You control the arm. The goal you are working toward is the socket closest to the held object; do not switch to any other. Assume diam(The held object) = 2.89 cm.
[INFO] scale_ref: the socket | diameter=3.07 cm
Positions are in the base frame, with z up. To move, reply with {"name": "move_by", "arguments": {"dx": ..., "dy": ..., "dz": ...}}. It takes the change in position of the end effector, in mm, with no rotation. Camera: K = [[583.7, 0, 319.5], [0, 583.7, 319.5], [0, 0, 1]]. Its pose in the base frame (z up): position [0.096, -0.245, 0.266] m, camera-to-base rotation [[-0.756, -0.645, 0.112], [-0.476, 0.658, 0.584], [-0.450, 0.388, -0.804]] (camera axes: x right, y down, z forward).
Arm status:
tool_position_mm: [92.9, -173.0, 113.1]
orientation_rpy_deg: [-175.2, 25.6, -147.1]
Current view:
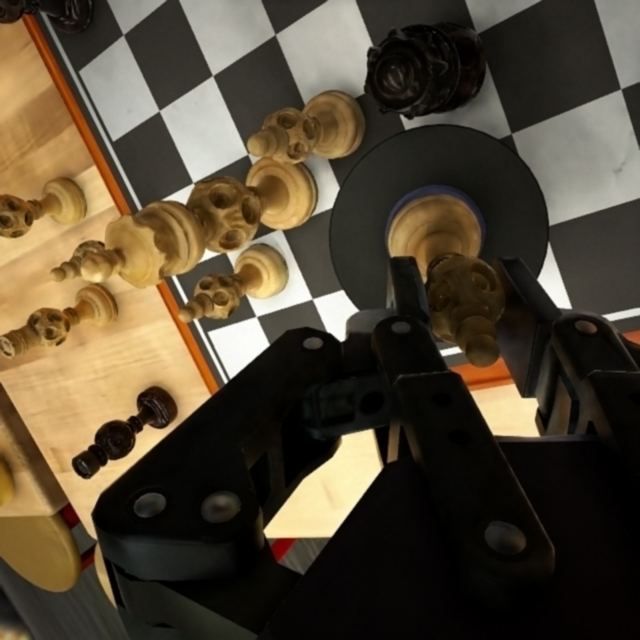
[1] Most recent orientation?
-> [-175.2, 25.6, -147.1]
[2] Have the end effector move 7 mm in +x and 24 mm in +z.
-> {"name": "move_by", "arguments": {"dx": 7.0, "dy": 0.0, "dz": 24.0}}
